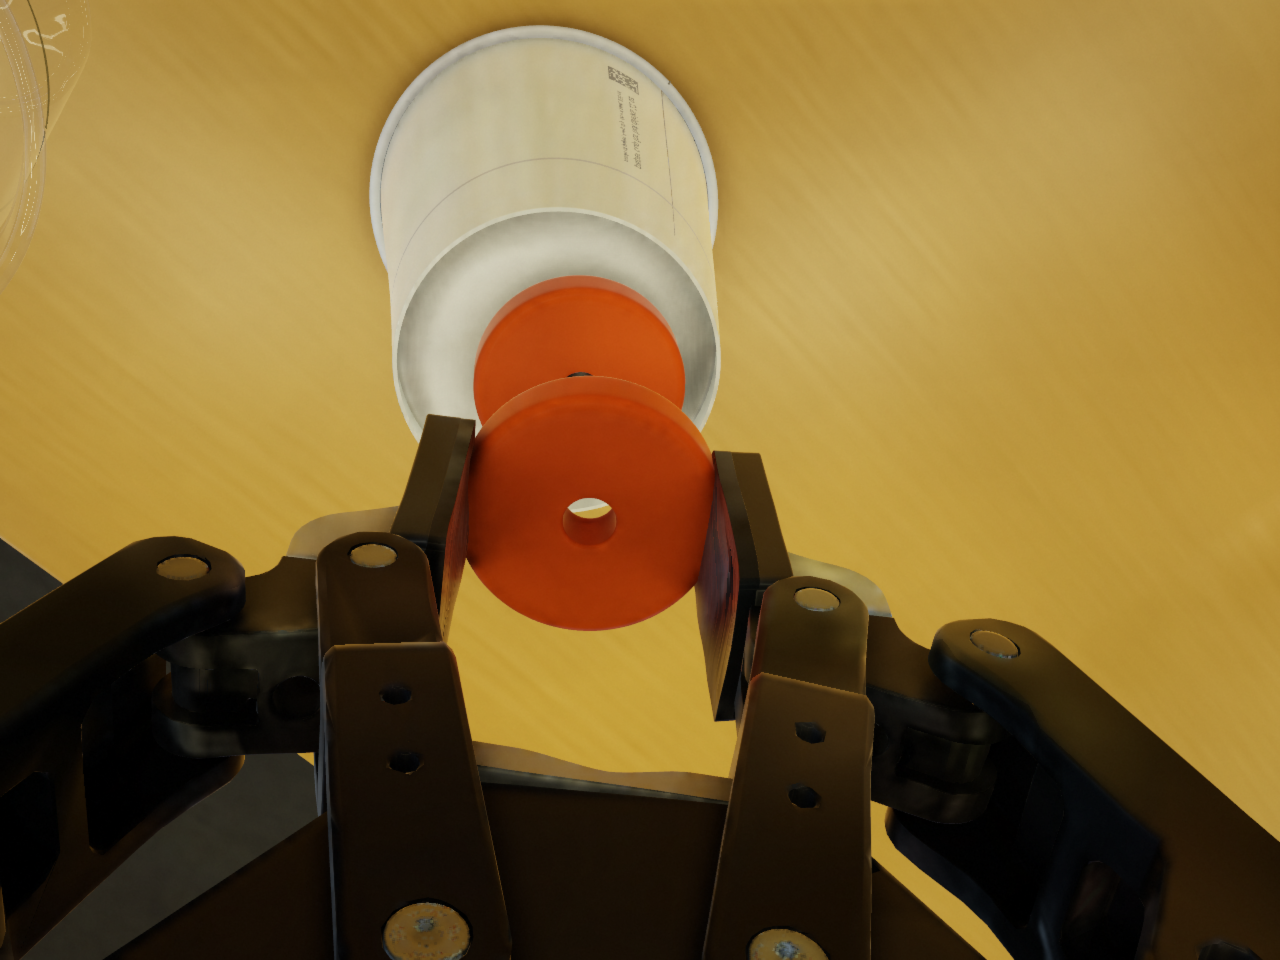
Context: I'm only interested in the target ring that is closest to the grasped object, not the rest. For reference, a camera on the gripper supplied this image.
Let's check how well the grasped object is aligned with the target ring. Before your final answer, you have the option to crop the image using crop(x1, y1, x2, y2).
crop(420, 160, 890, 630)
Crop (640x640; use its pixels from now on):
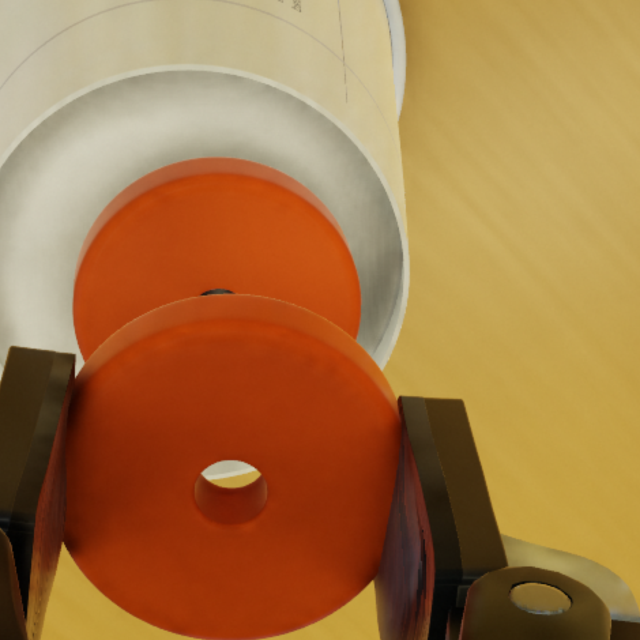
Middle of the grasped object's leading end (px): [231, 450]
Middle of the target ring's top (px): [218, 317]
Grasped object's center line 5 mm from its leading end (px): [231, 472]
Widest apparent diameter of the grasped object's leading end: 348 px
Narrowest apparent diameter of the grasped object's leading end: 308 px
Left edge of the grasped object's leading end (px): [58, 465]
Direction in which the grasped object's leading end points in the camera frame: [-0.03, -0.45, 0.89]
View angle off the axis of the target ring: 23°
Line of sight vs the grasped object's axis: 27°
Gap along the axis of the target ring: 41 mm
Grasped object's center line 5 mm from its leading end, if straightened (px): [234, 472]
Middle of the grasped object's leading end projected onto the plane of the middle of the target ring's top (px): [215, 303]
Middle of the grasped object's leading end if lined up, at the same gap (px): [235, 466]
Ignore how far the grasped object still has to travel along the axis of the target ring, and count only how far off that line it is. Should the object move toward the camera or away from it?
away
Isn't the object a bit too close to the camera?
Yes
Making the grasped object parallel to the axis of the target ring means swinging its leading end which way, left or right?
Left
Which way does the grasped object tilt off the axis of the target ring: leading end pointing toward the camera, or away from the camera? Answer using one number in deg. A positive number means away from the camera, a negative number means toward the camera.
1
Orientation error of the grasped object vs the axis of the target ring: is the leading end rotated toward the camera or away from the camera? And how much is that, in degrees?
Away, 1°
